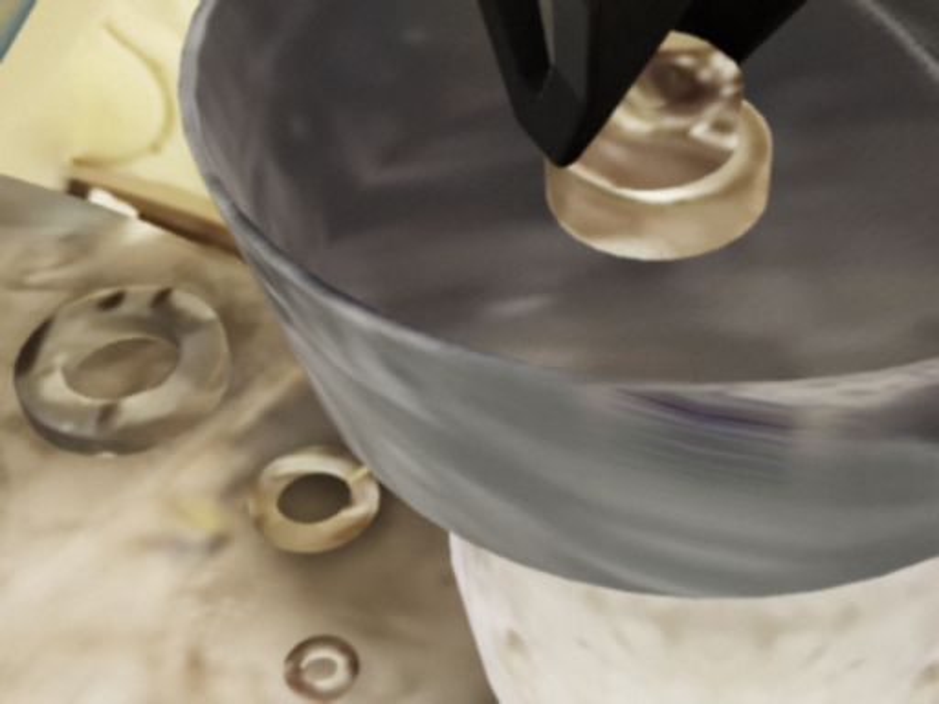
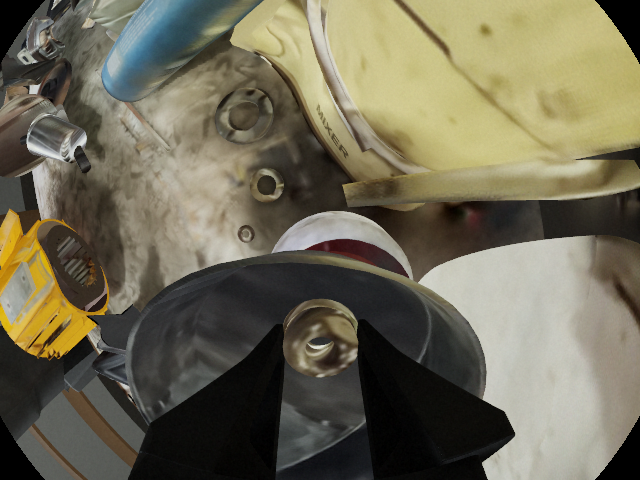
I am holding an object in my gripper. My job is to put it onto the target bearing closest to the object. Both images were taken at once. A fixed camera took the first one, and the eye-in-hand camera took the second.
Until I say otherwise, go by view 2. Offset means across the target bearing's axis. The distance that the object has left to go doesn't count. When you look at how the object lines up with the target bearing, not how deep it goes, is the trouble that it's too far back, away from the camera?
No
